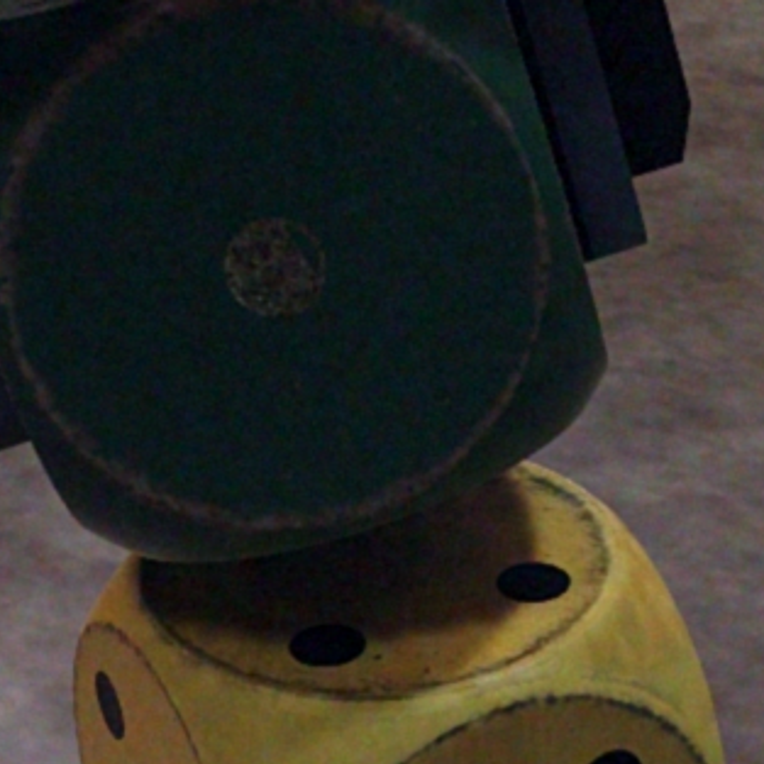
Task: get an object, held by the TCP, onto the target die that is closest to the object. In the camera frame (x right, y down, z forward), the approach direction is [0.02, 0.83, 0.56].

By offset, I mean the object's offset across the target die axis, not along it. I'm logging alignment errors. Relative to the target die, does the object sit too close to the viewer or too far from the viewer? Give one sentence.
It sits too far from the viewer.
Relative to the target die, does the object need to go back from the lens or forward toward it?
Forward toward the lens, 2.8 mm.
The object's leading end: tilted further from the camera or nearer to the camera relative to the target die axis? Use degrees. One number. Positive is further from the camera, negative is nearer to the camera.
-13
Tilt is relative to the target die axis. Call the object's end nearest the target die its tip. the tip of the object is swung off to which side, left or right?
right
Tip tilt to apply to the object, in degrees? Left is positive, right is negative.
+15°
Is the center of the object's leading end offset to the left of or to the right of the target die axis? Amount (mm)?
1.7 mm left
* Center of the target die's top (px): [381, 561]
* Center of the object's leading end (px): [356, 457]
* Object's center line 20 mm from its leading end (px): [288, 254]
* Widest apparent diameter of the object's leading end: 523 px
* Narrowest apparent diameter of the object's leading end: 148 px
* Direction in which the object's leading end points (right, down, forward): [0.29, 0.88, 0.37]
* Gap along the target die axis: 9.7 mm
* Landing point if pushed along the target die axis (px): [362, 546]
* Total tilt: 19°
